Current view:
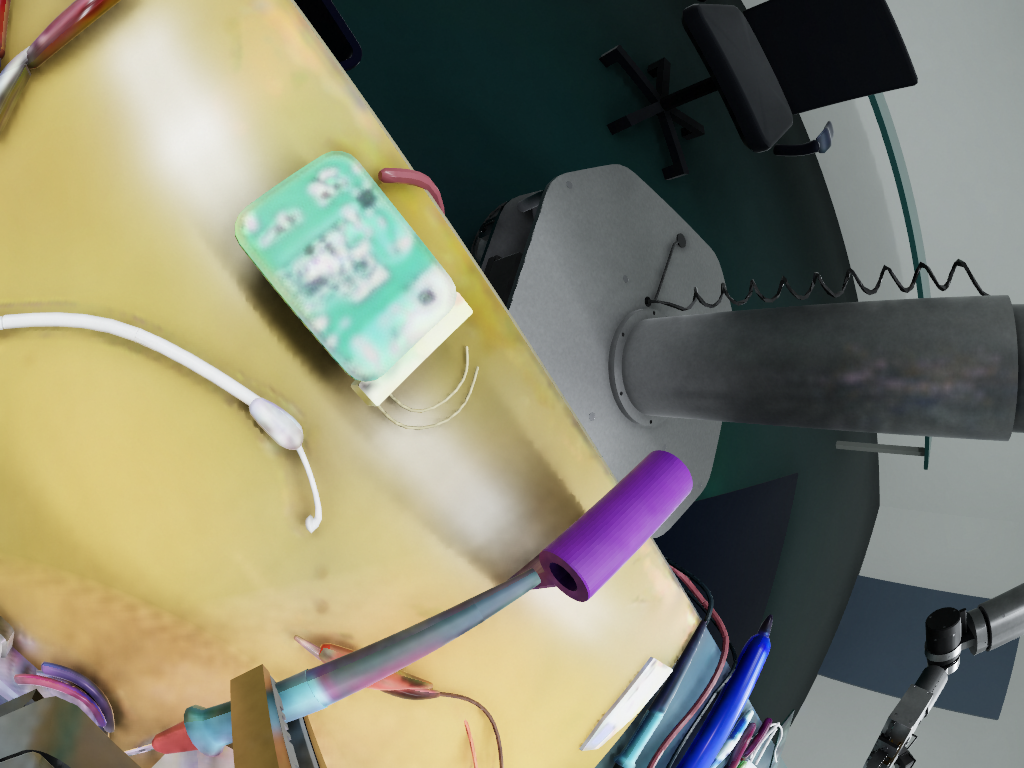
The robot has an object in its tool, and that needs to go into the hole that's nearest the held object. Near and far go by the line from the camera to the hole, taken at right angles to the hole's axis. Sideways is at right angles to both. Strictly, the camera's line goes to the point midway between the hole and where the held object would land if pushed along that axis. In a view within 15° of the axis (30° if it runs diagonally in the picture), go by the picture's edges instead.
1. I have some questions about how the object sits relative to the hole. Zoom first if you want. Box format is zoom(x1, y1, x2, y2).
zoom(440, 480, 600, 640)
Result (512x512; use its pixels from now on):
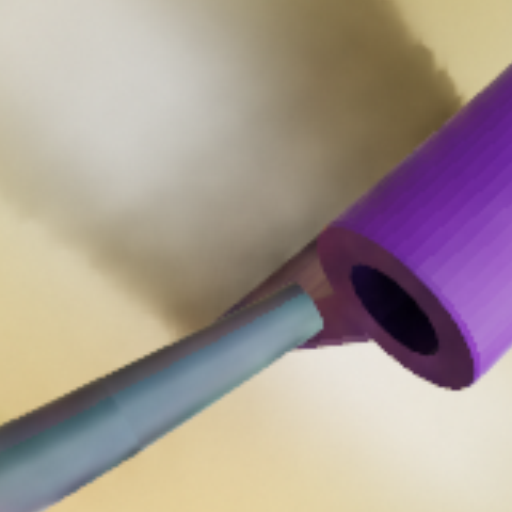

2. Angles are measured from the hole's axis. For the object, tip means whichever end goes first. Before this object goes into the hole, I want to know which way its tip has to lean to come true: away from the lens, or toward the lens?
Away from the lens

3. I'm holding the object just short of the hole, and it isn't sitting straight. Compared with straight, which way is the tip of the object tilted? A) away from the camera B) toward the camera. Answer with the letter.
B

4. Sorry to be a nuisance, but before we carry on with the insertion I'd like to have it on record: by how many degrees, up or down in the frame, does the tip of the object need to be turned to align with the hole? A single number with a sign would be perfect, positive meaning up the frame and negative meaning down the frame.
+9°

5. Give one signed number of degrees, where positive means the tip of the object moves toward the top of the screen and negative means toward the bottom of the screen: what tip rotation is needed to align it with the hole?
9

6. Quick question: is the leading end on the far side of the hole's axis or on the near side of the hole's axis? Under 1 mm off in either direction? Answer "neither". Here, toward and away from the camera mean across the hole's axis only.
far side

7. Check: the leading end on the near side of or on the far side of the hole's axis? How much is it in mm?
far side, 4.8 mm

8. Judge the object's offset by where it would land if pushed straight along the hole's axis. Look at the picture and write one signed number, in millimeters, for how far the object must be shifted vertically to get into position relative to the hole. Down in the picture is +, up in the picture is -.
+5.6 mm

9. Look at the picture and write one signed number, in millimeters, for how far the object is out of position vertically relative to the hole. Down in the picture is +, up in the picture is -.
-5.6 mm

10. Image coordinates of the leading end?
(307, 305)

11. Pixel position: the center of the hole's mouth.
(393, 310)

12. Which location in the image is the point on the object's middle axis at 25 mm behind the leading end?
(70, 441)

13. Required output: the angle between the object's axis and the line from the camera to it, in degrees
78°

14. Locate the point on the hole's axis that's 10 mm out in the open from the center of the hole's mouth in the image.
(313, 381)

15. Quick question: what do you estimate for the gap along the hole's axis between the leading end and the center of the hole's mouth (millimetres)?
4.1 mm

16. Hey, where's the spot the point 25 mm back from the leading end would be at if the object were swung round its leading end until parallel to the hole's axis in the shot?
(98, 475)

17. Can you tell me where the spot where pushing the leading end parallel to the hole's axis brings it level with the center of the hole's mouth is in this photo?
(339, 278)

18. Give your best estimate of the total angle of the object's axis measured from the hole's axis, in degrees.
11°
